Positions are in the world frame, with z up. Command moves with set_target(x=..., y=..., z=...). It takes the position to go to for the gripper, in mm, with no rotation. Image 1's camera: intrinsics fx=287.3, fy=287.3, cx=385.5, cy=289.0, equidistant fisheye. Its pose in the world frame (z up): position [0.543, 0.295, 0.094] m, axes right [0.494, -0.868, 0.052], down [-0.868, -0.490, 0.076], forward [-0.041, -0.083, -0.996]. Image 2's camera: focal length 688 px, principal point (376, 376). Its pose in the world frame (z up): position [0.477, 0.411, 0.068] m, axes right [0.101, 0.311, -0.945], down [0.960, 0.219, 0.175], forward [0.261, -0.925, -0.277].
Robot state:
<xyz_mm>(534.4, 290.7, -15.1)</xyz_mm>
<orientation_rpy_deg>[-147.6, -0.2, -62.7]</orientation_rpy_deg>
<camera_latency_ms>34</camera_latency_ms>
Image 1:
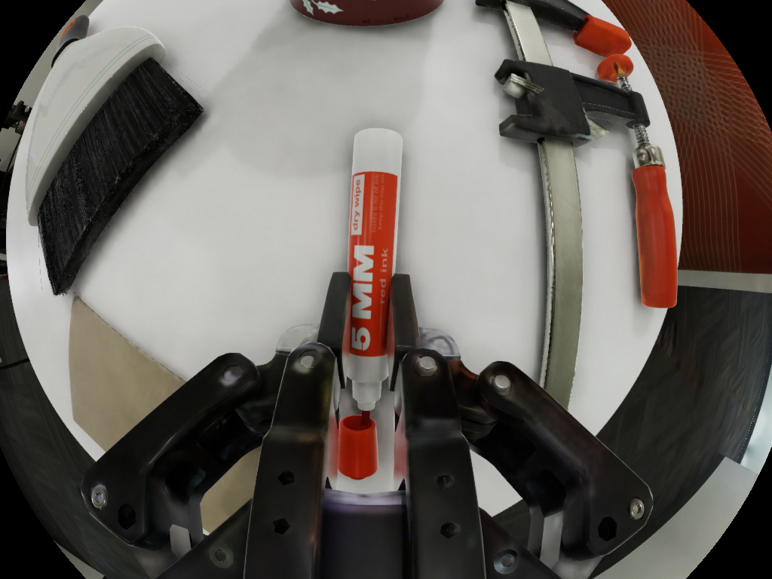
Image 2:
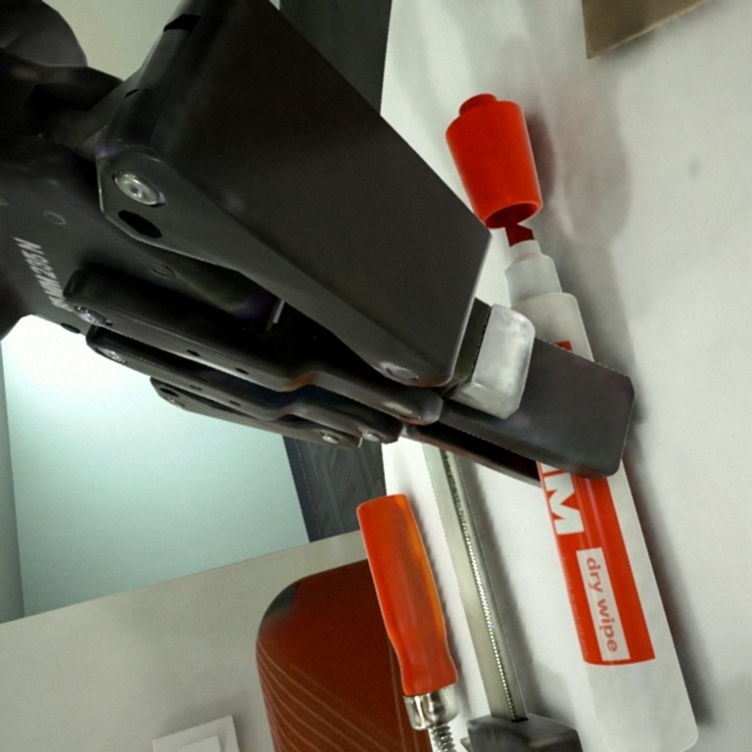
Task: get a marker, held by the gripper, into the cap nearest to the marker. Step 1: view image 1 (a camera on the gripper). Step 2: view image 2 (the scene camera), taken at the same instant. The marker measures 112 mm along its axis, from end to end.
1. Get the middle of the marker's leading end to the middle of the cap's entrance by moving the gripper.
set_target(x=532.4, y=293.3, z=-13.0)

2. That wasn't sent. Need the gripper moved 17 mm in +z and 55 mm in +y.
set_target(x=534.4, y=345.7, z=1.9)
